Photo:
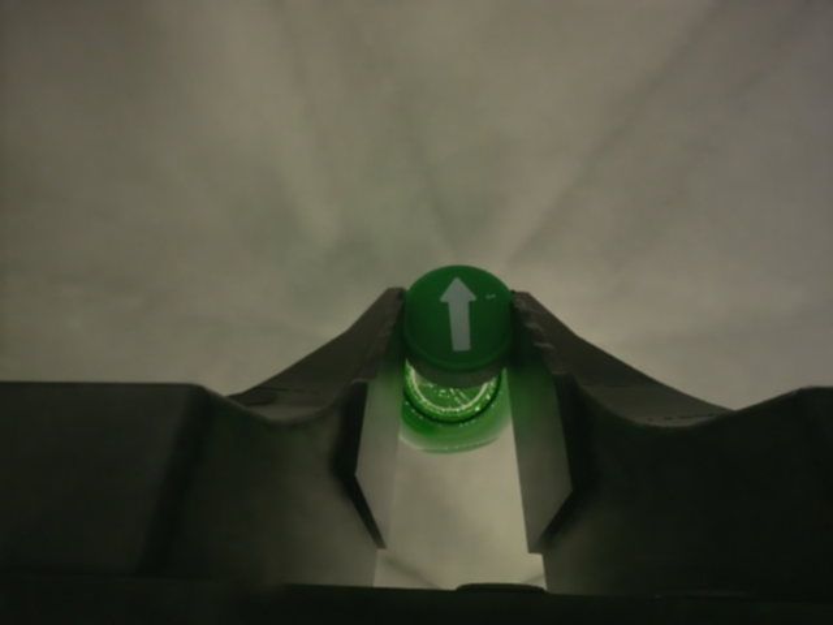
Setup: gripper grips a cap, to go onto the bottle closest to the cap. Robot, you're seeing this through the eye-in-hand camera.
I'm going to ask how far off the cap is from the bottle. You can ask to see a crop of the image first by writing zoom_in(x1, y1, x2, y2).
zoom_in(310, 250, 540, 480)
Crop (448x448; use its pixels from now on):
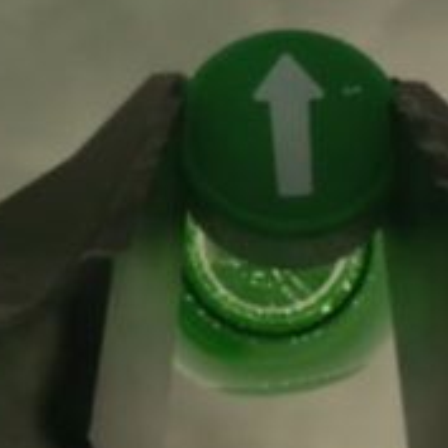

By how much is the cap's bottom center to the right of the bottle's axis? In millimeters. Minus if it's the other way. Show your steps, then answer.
Bottom at (288, 166), bottle at (273, 233)
Gap along the axis ≈ 8.5 mm
Pushed straight on, it lands at (286, 173)
Its miss has a component of 13.8 px to the right
Scale that way ≈ 7.03 px/mm
Offset = 13.8 / 7.03 = 2.0 mm
=> 2.0

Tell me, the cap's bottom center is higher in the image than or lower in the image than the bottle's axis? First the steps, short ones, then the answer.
Bottom at (288, 166), bottle at (273, 233)
Gap along the axis ≈ 8.5 mm
Pushed straight on, it lands at (286, 173)
Its miss has a component of 60.7 px toward the top of the picture
Scale that way ≈ 7.02 px/mm
Offset = 60.7 / 7.02 = 8.6 mm
=> Higher

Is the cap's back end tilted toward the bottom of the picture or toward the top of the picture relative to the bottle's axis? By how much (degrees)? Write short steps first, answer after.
Bottom at (288, 166)
10 mm back along its center line: (289, 133)
If it were straight, that would be at (290, 157)
The difference has a component of 25.0 px toward the top of the picture
At about 7.84 px/mm, that's 25.0 / 7.84 = 3.2 mm
Its back end leans asin(3.2 / 10) = 19° that way, so its bottom points toward the bottom of the picture
=> 19° up

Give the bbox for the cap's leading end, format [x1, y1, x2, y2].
[178, 70, 399, 271]

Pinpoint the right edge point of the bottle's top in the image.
(361, 233)
